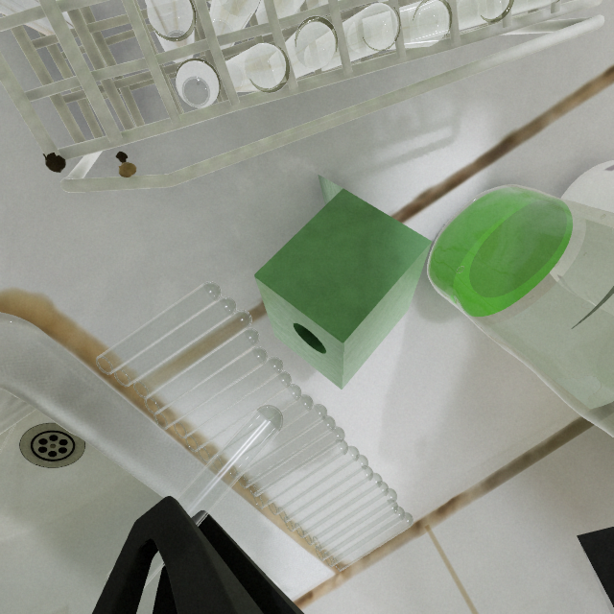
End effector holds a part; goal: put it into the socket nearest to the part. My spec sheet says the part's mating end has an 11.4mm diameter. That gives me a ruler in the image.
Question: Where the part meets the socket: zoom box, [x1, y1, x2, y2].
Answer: [190, 260, 420, 490]
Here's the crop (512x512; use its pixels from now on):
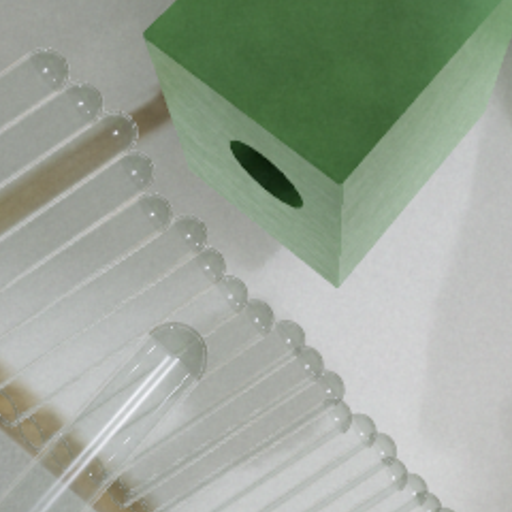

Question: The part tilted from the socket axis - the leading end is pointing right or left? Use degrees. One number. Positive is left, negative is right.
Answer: 0

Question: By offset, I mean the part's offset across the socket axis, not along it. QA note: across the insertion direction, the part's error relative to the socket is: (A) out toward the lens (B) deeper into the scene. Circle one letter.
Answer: A

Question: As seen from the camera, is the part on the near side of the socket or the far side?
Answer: near

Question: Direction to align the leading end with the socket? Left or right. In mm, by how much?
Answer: 8.9 mm left

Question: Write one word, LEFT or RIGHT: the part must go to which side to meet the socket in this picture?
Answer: LEFT

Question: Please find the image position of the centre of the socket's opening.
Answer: (265, 174)

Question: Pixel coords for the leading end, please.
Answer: (197, 330)

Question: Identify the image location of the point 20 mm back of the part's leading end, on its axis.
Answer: (110, 429)

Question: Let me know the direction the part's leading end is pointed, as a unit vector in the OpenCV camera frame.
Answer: [0.66, -0.69, 0.31]

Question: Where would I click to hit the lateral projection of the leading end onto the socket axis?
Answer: (155, 296)

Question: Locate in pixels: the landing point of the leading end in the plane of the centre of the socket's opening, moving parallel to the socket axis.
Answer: (310, 202)

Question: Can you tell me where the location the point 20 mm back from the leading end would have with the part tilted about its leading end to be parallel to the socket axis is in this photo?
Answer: (110, 429)

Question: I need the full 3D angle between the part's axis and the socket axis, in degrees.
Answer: 0
